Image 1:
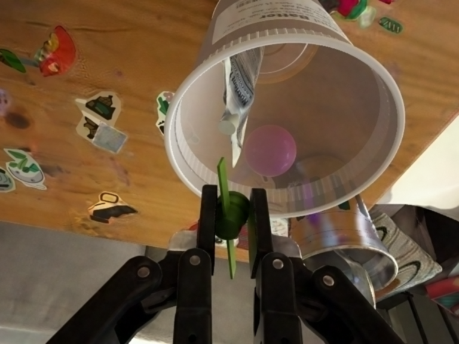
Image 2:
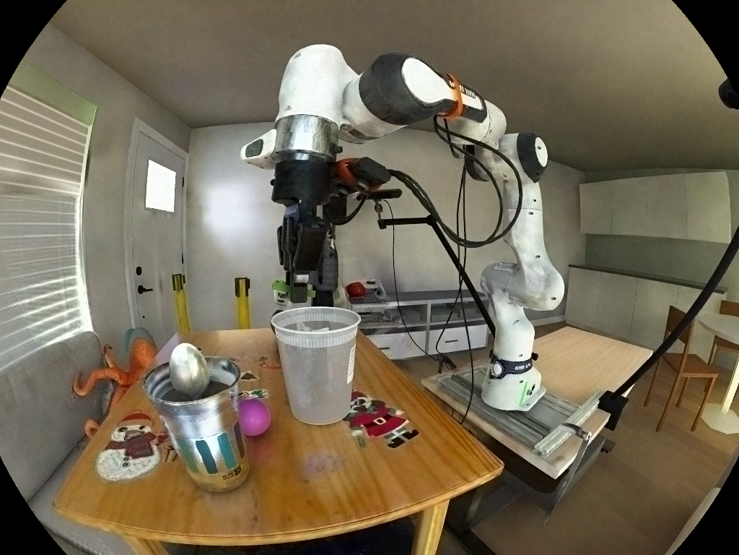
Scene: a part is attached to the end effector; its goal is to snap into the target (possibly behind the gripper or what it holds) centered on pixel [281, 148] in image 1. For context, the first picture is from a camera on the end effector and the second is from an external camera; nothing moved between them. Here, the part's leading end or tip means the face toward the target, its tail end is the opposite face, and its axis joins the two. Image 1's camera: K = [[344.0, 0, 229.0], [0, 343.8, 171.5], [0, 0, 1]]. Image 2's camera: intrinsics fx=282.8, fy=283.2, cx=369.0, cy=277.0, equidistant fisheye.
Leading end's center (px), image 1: (233, 205)
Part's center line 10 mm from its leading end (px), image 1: (229, 217)
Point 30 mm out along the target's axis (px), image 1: (286, 193)
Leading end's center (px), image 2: (293, 300)
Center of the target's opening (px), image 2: (315, 317)
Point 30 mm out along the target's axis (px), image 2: (315, 294)
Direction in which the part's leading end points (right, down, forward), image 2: [-0.12, 0.98, -0.16]
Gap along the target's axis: 20 mm
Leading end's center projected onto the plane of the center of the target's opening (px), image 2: (293, 315)
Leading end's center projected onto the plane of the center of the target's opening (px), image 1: (234, 177)
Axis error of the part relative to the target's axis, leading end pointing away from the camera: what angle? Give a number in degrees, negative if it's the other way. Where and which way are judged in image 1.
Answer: 16.7
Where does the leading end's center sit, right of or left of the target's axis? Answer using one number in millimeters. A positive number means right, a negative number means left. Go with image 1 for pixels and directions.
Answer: -25
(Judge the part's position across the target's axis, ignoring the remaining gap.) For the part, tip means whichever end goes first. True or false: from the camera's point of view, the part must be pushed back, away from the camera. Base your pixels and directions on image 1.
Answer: False
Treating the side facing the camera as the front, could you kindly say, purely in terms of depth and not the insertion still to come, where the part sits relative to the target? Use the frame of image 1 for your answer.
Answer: Behind it
